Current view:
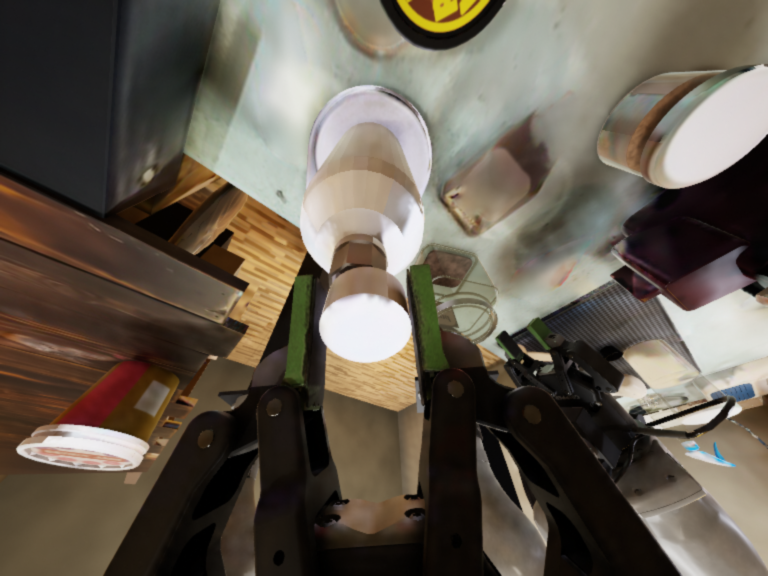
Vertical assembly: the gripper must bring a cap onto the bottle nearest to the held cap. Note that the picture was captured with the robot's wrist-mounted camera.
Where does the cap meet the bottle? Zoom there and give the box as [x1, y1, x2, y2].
[280, 240, 410, 370]
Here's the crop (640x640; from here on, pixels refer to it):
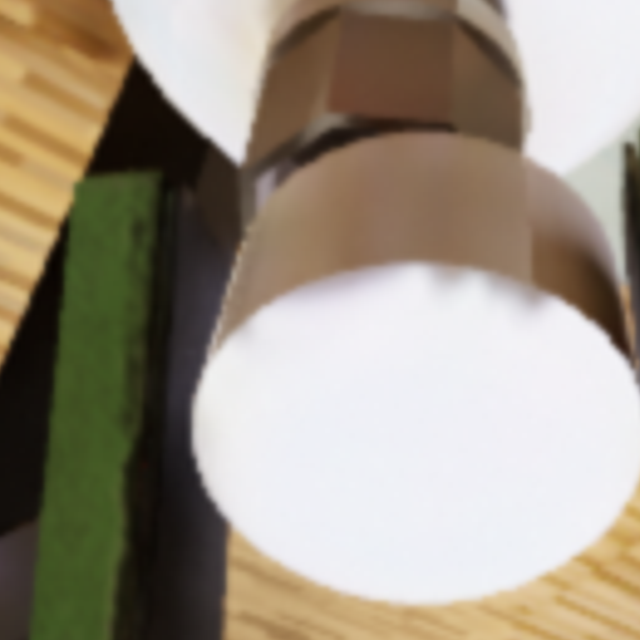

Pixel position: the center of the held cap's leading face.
[429, 300]

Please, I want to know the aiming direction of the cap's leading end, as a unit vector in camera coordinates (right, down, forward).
[-0.03, -0.54, 0.84]

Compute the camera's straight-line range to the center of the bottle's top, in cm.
10.7 cm

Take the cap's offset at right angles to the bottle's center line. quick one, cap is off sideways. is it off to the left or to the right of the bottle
to the right

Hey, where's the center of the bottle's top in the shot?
[381, 231]

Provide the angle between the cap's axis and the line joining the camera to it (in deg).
36

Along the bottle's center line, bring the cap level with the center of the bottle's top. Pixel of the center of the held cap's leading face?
[432, 229]

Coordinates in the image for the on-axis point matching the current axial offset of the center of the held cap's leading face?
[374, 302]

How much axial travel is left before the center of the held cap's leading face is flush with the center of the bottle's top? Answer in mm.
9.4 mm

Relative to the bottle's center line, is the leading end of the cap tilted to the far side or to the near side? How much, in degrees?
8° to the far side

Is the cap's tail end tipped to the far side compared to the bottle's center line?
no
